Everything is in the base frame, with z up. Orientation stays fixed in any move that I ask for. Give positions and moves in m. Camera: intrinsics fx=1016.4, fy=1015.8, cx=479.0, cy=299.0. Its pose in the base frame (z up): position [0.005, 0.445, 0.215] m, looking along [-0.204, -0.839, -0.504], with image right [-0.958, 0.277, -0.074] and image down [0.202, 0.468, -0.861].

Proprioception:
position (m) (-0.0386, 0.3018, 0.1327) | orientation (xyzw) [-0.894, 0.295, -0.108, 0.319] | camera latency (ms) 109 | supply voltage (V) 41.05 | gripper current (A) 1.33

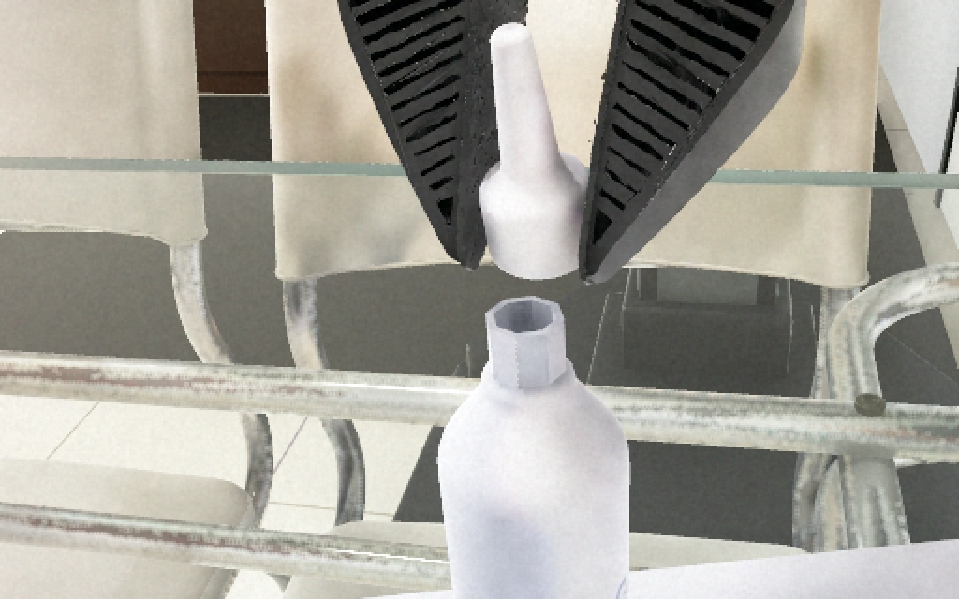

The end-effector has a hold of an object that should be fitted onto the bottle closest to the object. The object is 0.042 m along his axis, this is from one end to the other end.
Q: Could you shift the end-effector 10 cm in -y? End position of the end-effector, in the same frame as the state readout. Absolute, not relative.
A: (-0.0386, 0.2018, 0.1327)

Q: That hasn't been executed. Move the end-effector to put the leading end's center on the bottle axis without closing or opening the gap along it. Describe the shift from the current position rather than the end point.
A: (0.0036, -0.0026, 0.0000)

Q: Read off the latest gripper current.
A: 1.33 A
